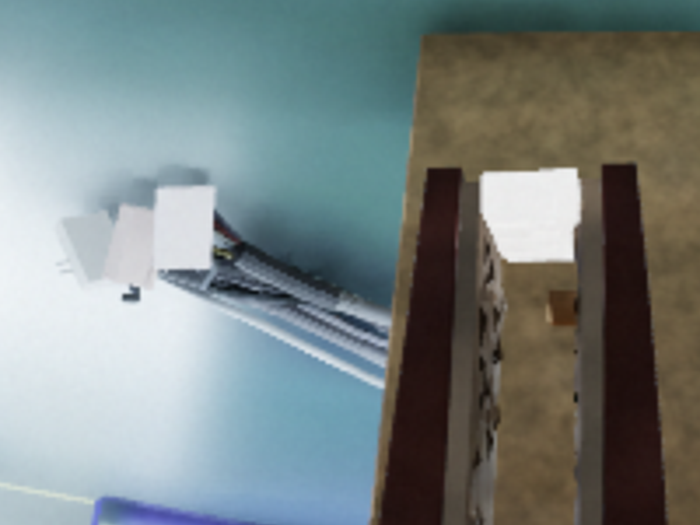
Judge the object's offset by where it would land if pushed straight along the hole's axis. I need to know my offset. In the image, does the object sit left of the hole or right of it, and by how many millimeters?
Left of it, 4.7 mm
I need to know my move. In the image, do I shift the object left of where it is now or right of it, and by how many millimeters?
Right of it, 4.7 mm
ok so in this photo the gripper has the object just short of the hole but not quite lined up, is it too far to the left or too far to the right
too far to the left
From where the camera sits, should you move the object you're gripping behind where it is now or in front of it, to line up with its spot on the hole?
Behind
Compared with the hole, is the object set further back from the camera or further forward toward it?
Further forward
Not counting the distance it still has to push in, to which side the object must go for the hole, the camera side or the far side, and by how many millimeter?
To the far side, 8.1 mm.
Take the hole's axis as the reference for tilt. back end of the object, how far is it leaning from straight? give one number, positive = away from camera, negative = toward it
-13°
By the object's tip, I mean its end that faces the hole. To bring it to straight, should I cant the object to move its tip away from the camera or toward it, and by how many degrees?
Tip toward the camera, 13°
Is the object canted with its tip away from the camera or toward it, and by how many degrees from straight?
Tip away from the camera, 13°
